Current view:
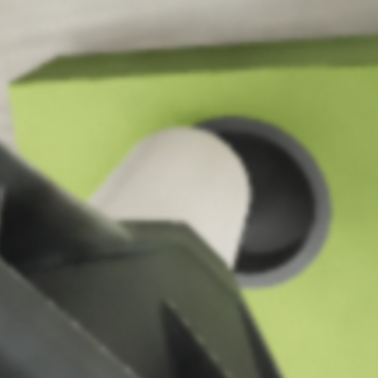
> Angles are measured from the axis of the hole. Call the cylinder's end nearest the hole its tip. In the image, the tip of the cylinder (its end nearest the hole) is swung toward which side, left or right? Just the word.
left

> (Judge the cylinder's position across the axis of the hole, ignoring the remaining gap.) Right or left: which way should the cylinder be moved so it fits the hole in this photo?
right

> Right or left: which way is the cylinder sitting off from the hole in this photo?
left

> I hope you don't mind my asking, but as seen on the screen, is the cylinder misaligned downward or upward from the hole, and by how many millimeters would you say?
Upward, 3 mm

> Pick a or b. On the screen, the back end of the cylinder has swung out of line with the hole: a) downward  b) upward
b
